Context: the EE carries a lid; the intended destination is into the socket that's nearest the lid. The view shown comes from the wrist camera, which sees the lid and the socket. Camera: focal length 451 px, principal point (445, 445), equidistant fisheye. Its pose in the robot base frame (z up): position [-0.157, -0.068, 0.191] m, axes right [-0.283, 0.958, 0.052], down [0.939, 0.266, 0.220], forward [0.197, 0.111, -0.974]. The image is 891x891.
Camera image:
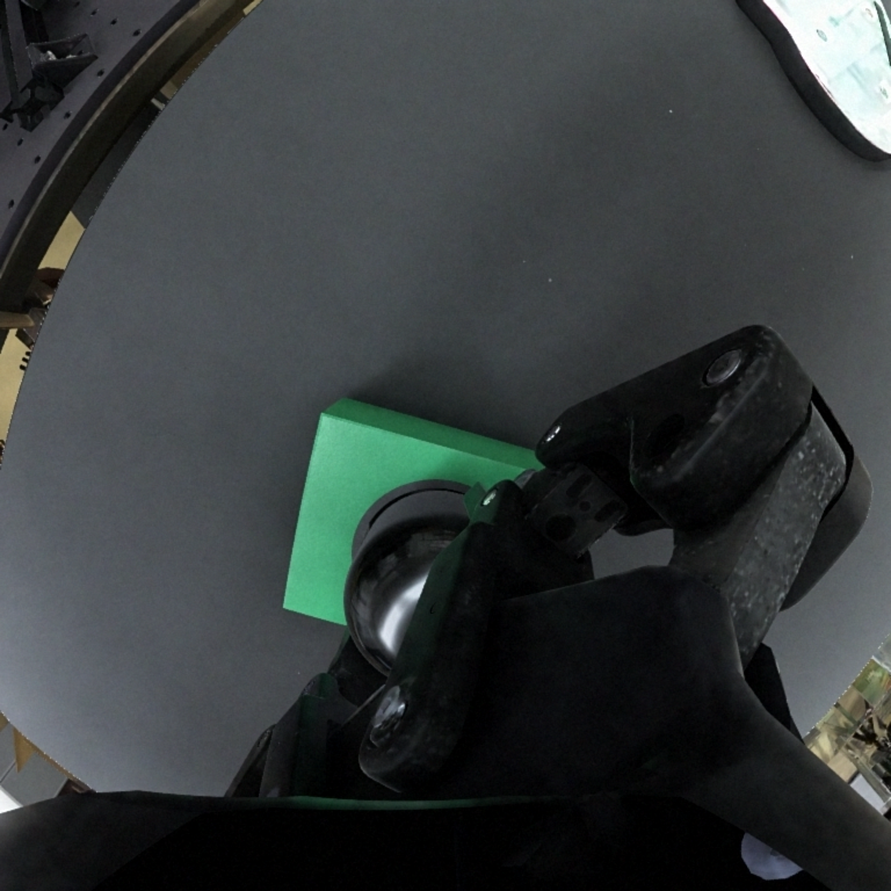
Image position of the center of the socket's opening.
(434, 558)

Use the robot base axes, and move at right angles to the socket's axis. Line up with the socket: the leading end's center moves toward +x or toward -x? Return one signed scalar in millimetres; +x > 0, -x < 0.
0.4

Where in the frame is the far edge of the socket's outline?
(438, 619)

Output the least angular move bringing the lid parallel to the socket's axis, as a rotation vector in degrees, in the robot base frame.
[-4, 9, 0]

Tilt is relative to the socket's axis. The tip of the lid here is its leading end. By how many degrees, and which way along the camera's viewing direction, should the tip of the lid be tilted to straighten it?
10° toward the camera

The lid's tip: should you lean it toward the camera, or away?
toward

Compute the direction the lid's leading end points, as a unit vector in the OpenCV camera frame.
[-0.02, -0.05, 1.00]

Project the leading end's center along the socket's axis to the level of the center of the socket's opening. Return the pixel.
(436, 558)

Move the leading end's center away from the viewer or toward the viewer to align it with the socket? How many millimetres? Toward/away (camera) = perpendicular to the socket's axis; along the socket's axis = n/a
away, 0.1 mm

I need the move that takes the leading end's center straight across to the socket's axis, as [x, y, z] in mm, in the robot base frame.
[0.4, -0.8, 0.0]

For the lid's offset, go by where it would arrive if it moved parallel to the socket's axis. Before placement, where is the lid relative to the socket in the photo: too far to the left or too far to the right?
It's too far to the right.

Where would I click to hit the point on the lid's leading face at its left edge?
(362, 568)

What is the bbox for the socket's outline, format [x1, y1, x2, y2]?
[360, 488, 508, 619]

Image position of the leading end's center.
(437, 565)
